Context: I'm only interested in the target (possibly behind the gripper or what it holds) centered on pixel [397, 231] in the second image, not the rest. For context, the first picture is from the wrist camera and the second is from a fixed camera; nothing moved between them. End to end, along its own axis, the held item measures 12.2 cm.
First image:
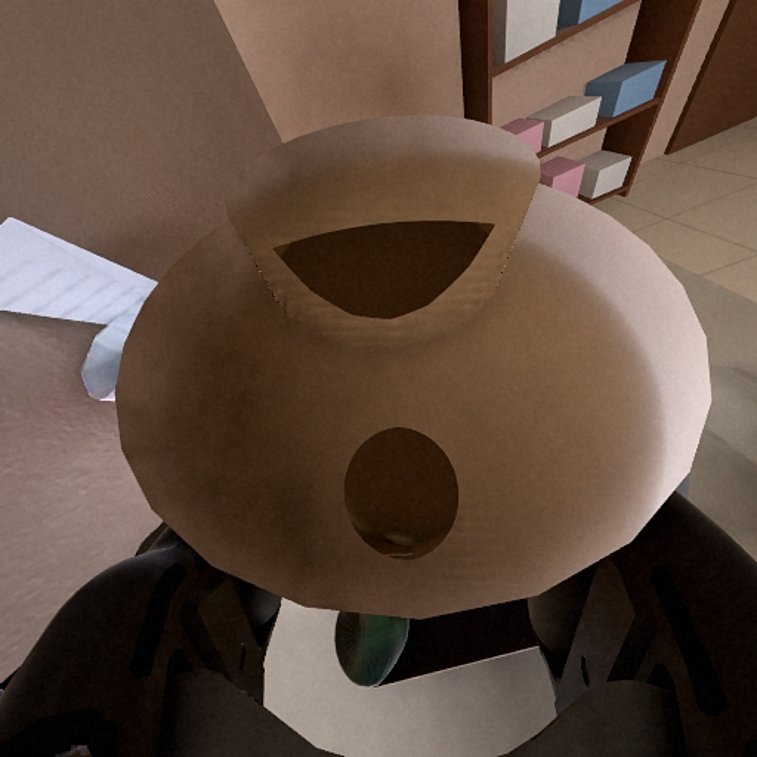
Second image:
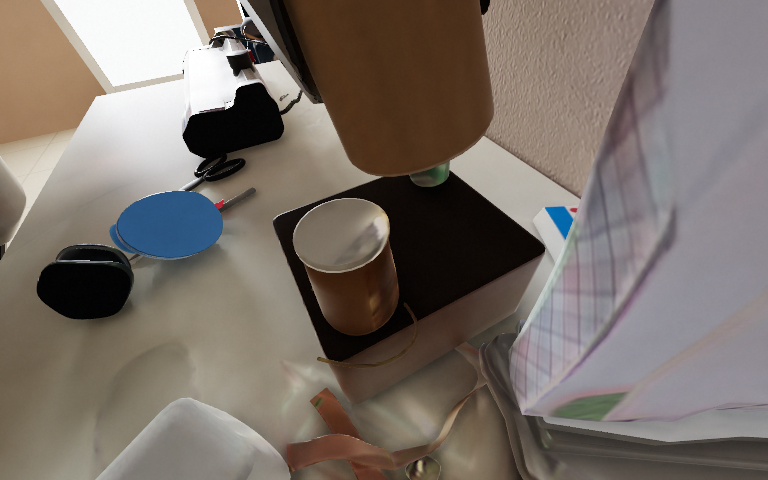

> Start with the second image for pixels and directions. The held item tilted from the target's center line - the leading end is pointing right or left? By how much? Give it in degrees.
16° right
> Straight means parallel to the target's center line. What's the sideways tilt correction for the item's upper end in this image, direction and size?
Right, 16°
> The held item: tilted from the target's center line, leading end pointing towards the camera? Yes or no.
yes
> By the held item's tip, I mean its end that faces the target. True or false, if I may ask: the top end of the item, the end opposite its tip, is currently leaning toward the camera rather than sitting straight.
False
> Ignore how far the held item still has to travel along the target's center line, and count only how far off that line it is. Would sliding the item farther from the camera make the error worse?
No
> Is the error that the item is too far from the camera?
No
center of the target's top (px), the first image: [441, 522]
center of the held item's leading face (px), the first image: [398, 466]
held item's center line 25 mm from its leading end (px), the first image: [397, 455]
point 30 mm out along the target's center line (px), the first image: [434, 515]
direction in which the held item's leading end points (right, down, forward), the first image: [0.09, 0.51, 0.86]
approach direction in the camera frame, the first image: [0.33, 0.57, 0.75]
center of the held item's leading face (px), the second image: [417, 134]
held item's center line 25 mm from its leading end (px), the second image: [402, 81]
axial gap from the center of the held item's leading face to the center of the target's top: 78.6 mm
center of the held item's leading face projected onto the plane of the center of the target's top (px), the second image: [415, 244]
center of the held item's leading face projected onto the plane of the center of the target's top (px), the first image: [427, 498]
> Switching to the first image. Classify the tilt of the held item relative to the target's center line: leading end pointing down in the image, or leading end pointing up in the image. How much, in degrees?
6° up
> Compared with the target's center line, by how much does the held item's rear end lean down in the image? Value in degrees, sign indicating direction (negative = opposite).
6
